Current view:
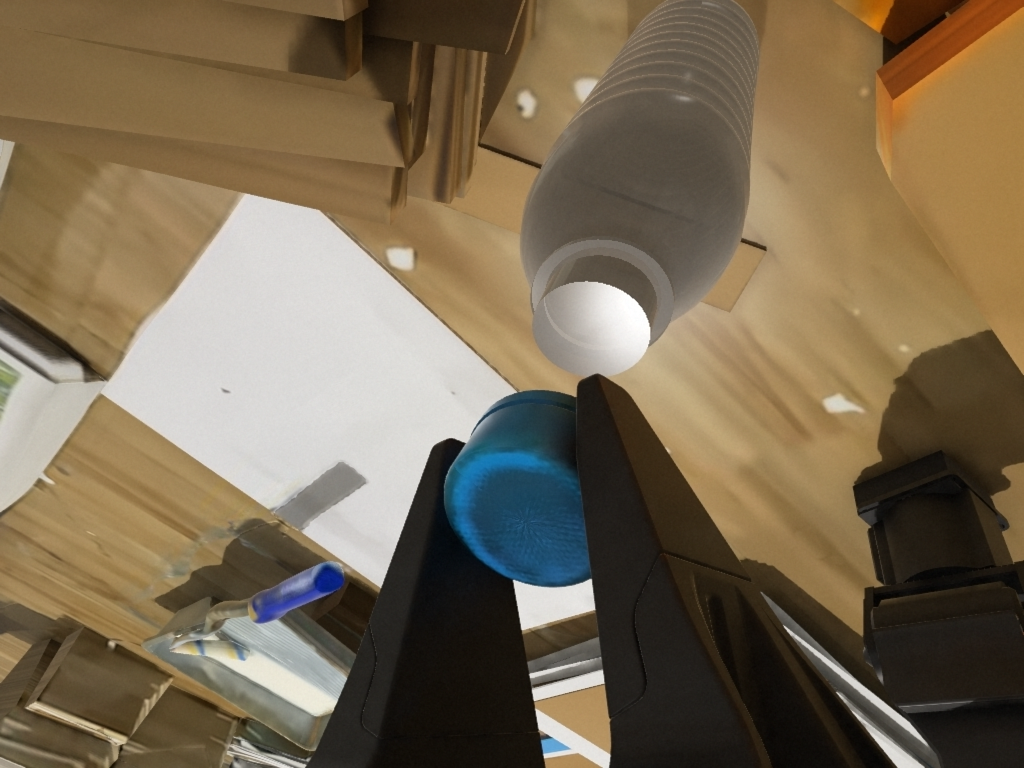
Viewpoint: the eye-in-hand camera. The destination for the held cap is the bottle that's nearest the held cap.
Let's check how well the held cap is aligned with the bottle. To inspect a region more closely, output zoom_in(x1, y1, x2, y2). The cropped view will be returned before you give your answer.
zoom_in(360, 170, 820, 630)
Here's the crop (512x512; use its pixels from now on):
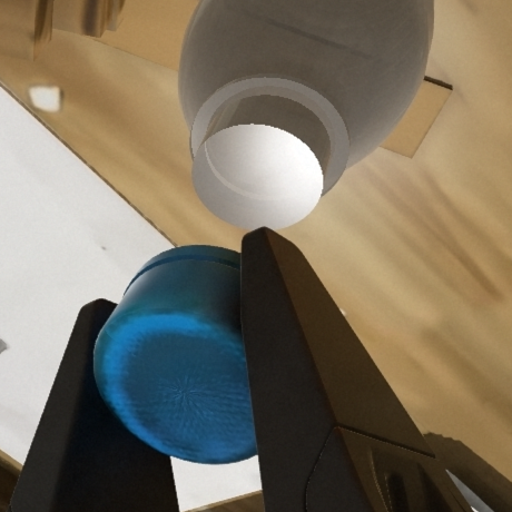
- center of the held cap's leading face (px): (215, 327)
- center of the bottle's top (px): (255, 180)
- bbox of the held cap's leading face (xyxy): [126, 244, 311, 401]
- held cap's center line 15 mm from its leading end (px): (187, 387)
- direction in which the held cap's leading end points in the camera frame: [0.33, -0.49, 0.81]
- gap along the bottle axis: 36 mm
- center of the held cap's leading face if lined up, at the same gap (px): (222, 310)
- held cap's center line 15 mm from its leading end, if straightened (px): (196, 401)
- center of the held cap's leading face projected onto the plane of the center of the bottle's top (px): (249, 197)
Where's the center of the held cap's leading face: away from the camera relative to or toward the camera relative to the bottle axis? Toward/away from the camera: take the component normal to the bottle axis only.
away
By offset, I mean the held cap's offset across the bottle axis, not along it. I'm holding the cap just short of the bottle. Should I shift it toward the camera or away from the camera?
I should shift it toward the camera.
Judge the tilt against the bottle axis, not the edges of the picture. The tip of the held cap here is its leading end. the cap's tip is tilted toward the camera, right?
no
